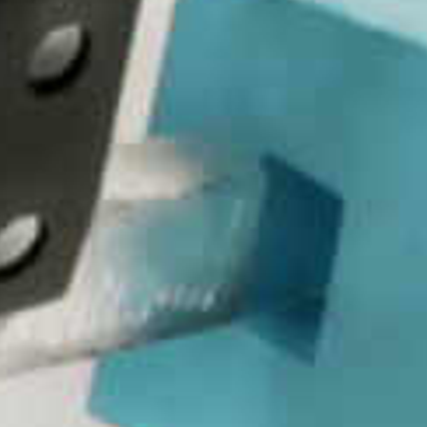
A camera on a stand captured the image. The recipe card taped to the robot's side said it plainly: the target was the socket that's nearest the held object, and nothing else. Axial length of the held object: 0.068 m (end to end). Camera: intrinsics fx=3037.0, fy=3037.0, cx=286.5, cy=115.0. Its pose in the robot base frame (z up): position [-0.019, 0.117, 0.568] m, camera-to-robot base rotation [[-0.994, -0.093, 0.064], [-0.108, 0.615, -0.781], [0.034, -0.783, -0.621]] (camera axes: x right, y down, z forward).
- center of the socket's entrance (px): (287, 258)
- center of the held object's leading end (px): (223, 224)
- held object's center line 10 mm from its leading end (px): (139, 239)
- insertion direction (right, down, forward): [0.57, -0.09, 0.82]
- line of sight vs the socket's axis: 35.6 deg
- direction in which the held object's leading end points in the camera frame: [0.65, -0.09, 0.75]
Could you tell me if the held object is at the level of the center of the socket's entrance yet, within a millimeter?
no
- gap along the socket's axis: 7 mm
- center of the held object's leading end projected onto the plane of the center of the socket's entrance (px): (273, 214)
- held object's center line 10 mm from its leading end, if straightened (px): (149, 239)
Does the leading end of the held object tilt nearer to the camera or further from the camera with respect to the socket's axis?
nearer
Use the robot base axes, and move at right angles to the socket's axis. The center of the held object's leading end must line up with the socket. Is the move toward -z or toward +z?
-z
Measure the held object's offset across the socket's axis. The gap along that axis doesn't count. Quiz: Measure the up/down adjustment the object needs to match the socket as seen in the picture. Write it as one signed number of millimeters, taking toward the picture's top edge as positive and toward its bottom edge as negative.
-4 mm
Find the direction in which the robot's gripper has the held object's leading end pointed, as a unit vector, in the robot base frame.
[-0.59, -0.72, -0.37]
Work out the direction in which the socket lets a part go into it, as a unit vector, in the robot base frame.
[-0.50, -0.75, -0.42]
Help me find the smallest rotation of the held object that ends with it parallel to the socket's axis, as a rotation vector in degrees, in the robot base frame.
[1, -3, 5]
